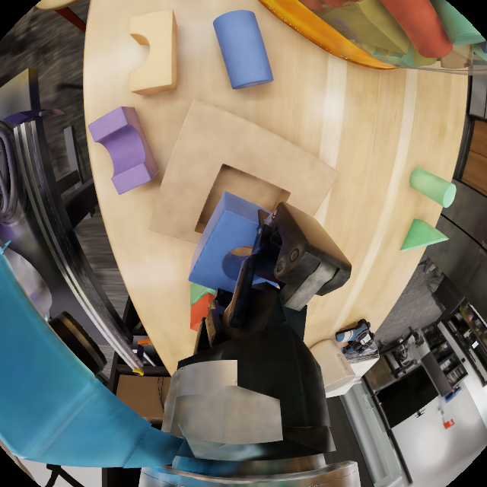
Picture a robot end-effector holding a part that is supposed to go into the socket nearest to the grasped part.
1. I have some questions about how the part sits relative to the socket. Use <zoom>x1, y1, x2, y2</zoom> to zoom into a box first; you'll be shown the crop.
<zoom>110, 90, 320, 300</zoom>
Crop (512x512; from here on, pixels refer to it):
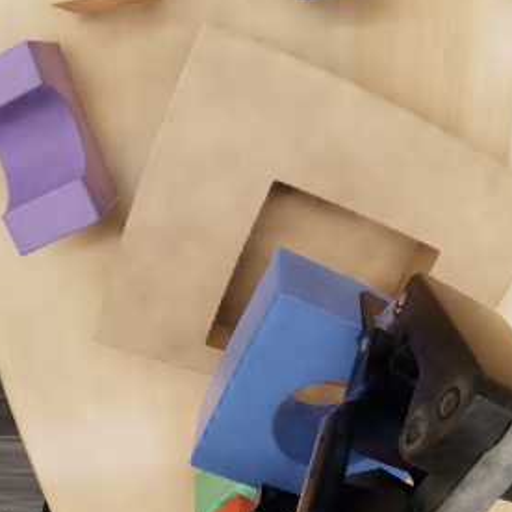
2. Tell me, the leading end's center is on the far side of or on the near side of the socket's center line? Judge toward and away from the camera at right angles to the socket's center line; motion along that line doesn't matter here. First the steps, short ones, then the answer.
Leading end at (324, 366), socket at (322, 297)
Gap along the axis ≈ 24.9 mm
Pushed straight in, it lands at (314, 335)
Its miss has a component of 33.8 px to the far side
Scale that way ≈ 2.07 px/mm
Offset = 33.8 / 2.07 = 16.3 mm
=> far side
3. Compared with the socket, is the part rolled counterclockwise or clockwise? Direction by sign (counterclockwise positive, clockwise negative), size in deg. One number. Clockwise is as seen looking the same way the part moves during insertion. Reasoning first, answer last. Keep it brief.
Across its leading end, its midline runs from (234, 329) to (404, 399)
Matched to the socket, that would run from (233, 333) to (406, 396)
So it's rolled about 2° clockwise
=> -2
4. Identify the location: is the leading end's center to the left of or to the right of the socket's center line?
left
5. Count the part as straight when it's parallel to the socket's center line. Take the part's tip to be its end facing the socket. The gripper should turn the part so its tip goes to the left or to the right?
So the tip goes to the left.
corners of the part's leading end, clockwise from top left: (278, 243), (455, 328), (359, 459), (199, 402)
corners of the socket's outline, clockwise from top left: (273, 178), (442, 251), (360, 393), (203, 346)
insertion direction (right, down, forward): [-0.17, -0.54, 0.82]
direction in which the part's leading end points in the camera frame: [-0.07, -0.56, 0.82]
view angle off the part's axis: 34°
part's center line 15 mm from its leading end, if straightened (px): (330, 387)
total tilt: 6°
